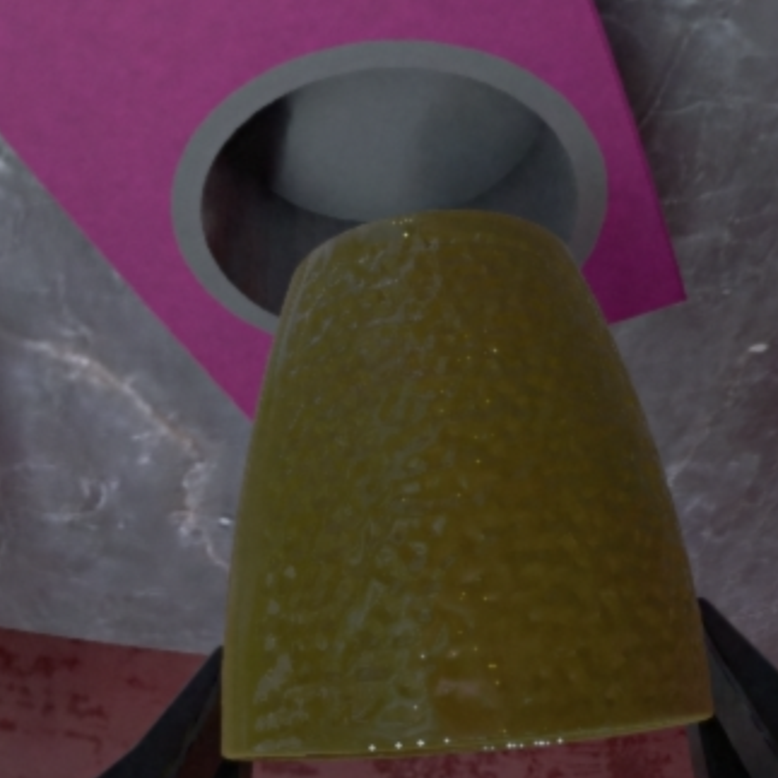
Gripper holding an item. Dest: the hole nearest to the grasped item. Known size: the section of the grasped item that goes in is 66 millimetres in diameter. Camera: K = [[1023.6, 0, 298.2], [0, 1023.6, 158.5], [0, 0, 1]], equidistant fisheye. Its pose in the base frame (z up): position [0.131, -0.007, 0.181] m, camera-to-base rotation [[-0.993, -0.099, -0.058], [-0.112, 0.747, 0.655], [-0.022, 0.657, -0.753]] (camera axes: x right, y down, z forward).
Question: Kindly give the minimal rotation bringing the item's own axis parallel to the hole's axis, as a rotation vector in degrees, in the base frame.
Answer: [14, 4, 0]

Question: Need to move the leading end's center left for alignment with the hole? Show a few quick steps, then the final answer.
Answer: Leading end at (432, 280), hole at (390, 221)
Gap along the axis ≈ 14.9 mm
Pushed straight in, it lands at (426, 221)
Its miss has a component of 35.7 px right
Scale that way ≈ 5.39 px/mm
Offset = 35.7 / 5.39 = 6.6 mm
Answer: yes

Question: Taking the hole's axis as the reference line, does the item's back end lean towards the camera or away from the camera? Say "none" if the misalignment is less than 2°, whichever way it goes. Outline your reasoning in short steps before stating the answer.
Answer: If it were straight, the item would be seen about 48° from end-on
It's seen about 63° from end-on
Its back end leans 63 - 48 = 15° away from the camera, so its leading end points towards the camera
Answer: away

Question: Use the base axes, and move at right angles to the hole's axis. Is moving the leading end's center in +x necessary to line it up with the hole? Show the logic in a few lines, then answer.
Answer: Move right ≈ -6.6 mm, along [-0.97, -0.24, 0.00]
Move away from the camera ≈ -0.5 mm, along [-0.24, 0.97, 0.00]
x: -6.6 × -0.97 + -0.5 × -0.24 = 6.5 mm
Answer: yes

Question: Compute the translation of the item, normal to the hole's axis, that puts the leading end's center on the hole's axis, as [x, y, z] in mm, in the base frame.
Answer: [6.5, 1.1, 0.0]
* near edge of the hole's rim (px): (375, 67)
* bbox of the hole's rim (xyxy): [200, 68, 579, 340]
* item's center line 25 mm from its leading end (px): (444, 414)
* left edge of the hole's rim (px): (203, 236)
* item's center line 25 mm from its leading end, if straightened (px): (442, 396)
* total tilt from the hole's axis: 15°
